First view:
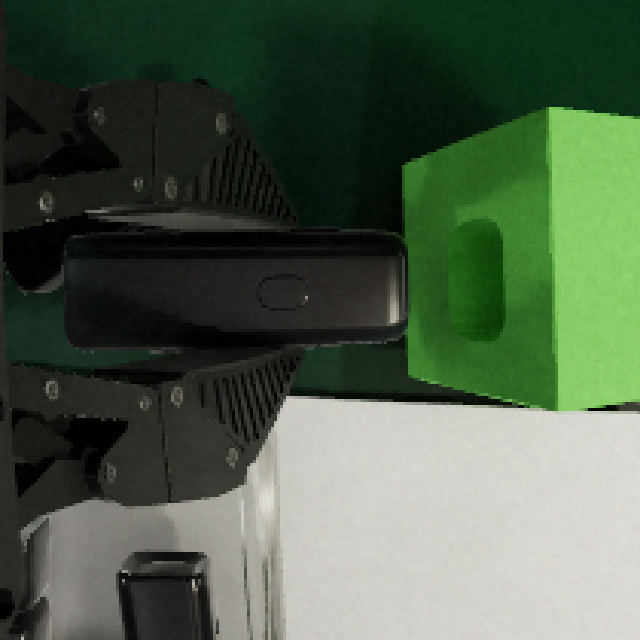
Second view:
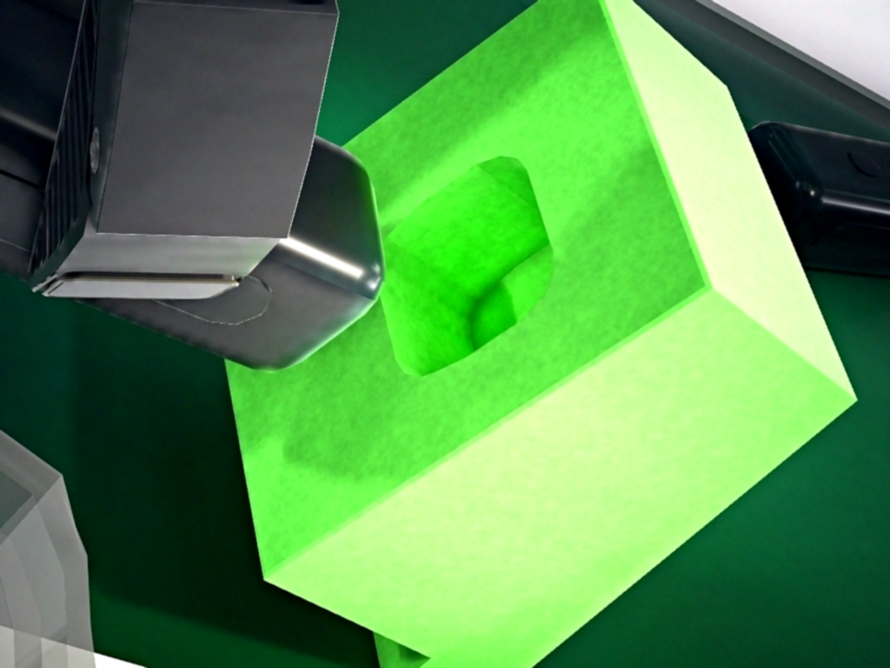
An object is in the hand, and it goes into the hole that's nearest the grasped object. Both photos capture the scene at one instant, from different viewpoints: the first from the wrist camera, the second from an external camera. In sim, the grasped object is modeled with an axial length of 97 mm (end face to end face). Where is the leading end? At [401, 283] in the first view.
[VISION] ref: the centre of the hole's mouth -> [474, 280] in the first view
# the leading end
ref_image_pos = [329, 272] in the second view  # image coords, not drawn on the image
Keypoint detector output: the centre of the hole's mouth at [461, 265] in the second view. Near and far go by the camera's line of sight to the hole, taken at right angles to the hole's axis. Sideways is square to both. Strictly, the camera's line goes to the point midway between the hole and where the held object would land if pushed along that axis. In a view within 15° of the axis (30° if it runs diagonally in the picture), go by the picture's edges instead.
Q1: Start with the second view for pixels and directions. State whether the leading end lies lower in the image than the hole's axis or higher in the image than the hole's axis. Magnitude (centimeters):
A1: 1.31 cm lower

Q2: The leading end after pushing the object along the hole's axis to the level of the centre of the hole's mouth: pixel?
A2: [393, 313]

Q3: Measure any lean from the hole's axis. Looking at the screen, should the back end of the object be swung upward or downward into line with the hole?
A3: upward

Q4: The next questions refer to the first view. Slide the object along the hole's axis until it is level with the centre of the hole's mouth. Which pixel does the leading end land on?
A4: [451, 282]

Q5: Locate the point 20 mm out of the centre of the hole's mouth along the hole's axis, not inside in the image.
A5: [410, 282]

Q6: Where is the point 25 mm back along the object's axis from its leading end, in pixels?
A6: [317, 285]

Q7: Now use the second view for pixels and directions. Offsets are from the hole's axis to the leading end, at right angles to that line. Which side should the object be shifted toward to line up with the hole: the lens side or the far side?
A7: the lens side

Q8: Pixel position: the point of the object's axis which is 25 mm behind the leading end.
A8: [209, 220]

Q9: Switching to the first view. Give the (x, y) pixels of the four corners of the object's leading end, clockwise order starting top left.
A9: [390, 234], [412, 237], [413, 337], [391, 323]

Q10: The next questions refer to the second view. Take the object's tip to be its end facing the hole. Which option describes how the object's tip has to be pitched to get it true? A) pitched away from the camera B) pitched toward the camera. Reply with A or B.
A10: A

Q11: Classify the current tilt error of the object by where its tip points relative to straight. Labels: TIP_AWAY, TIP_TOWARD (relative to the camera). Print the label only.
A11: TIP_TOWARD

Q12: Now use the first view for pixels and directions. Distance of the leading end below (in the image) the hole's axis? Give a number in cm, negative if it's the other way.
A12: 0.02

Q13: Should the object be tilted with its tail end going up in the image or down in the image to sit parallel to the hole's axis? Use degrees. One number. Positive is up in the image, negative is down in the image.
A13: 0
